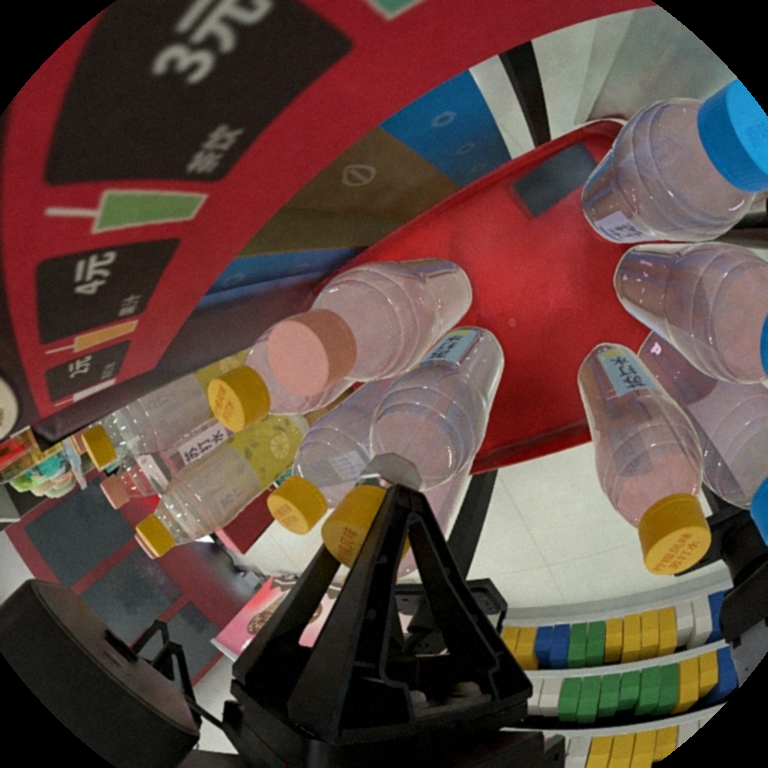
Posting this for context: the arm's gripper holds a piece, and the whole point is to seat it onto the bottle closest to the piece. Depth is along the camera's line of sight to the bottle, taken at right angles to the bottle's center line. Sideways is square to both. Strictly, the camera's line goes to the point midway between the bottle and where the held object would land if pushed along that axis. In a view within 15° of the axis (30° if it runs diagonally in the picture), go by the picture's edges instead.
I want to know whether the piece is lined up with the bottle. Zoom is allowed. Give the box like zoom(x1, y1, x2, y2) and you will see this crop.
zoom(310, 430, 460, 580)
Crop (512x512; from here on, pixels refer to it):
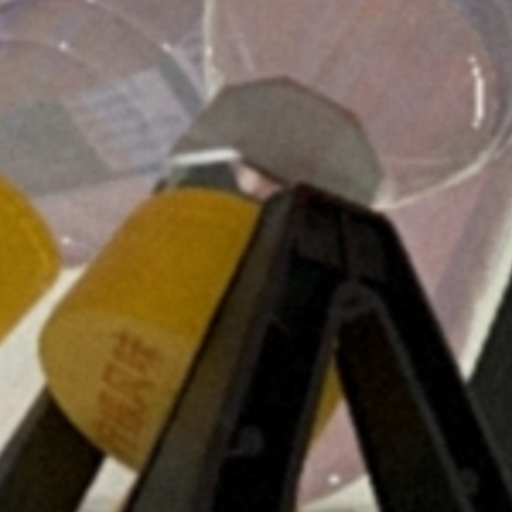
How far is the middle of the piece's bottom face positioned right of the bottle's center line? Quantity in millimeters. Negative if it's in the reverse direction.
4
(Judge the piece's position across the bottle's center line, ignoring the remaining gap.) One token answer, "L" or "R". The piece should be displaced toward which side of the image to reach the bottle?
L
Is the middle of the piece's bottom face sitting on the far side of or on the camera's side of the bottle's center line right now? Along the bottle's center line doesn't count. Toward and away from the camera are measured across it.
Camera's side
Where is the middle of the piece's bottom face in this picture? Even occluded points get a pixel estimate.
(240, 298)
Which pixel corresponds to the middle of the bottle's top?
(239, 231)
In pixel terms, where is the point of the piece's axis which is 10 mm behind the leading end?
(198, 358)
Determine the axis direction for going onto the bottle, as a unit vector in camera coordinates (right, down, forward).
[0.43, -0.38, 0.82]
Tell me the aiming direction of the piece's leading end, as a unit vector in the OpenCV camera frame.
[0.44, -0.36, 0.82]
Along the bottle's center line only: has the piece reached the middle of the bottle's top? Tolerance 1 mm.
No
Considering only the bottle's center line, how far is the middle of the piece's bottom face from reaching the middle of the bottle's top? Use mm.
11 mm
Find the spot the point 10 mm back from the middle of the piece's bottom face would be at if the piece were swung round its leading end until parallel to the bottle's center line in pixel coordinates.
(199, 360)
